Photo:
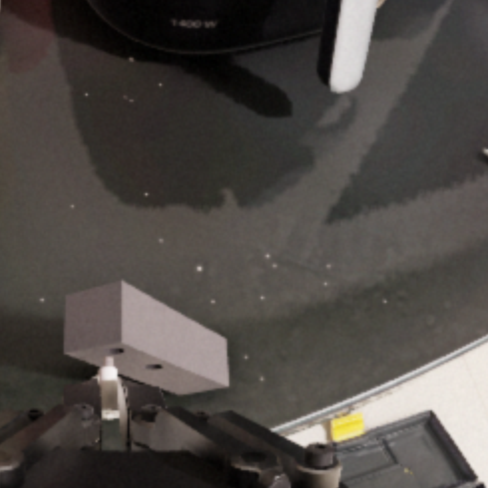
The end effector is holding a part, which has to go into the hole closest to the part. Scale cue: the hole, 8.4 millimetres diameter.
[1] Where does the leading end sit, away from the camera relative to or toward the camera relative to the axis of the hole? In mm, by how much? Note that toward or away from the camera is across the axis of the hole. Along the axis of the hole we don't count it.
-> Hard to tell from this view: somewhere between 5.0 mm toward and 7.0 mm away. I'd look again from closer, or from another side.

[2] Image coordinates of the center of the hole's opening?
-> [113, 351]

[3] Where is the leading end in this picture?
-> [107, 357]

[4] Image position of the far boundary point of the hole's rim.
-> [113, 354]

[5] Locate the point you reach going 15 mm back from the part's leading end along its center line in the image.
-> [108, 393]

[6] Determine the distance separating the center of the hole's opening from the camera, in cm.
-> 23.8 cm

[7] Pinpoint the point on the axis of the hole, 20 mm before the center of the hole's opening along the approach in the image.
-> [113, 401]

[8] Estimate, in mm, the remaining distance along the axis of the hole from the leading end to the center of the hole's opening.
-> 2.7 mm

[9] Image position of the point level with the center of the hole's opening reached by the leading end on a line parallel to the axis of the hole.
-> [108, 350]

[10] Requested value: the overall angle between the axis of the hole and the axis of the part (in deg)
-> 8

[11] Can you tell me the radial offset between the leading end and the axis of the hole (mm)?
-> 2.1
